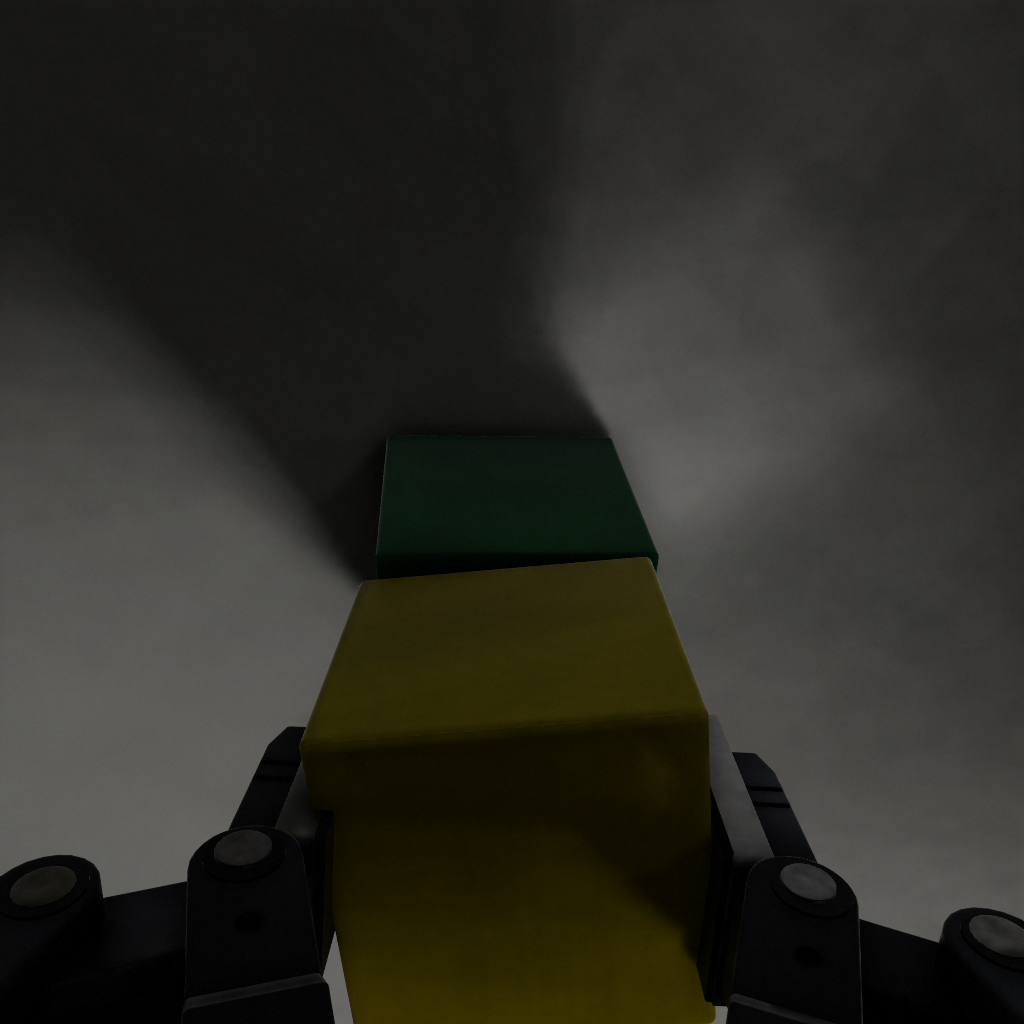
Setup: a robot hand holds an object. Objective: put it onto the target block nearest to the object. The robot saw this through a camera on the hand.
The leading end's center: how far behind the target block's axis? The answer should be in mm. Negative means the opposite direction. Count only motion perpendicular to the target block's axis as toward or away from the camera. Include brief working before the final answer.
Leading end at (517, 694), target block at (512, 668)
Gap along the axis ≈ 7.5 mm
Pushed straight on, it lands at (514, 667)
Its miss has a component of 0.8 px toward the viewer
Scale that way ≈ 4.23 px/mm
Offset = 0.8 / 4.23 = 0.2 mm
Answer: -0.2
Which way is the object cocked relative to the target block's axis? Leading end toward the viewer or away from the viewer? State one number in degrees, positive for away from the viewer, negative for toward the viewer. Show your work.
Leading end at (517, 694)
30 mm back along its center line: (518, 800)
If it were straight, that would be at (533, 827)
The difference has a component of 26.1 px toward the viewer
At about 4.74 px/mm, that's 26.1 / 4.74 = 5.5 mm
Its back end leans asin(5.5 / 30) = 11° that way, so its leading end points away from the viewer
Answer: 11
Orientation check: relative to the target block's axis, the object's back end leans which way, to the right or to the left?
Left
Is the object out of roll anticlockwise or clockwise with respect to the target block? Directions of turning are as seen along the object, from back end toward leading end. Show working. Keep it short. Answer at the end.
Across its leading end, its midline runs from (380, 705) to (656, 682)
Matched to the target block, that would run from (378, 689) to (655, 698)
So it's rolled about 8° anticlockwise
Answer: Anticlockwise
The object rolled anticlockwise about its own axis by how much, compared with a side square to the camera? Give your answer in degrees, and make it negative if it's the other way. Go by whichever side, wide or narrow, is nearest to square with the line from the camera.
5
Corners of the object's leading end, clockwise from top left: (359, 579), (650, 554), (661, 799), (398, 819)
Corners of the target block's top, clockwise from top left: (373, 554), (661, 554), (630, 763), (380, 769)
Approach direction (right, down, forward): [-0.08, -0.49, 0.87]
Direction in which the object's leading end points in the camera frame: [0.00, -0.33, 0.94]
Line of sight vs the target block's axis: 40°
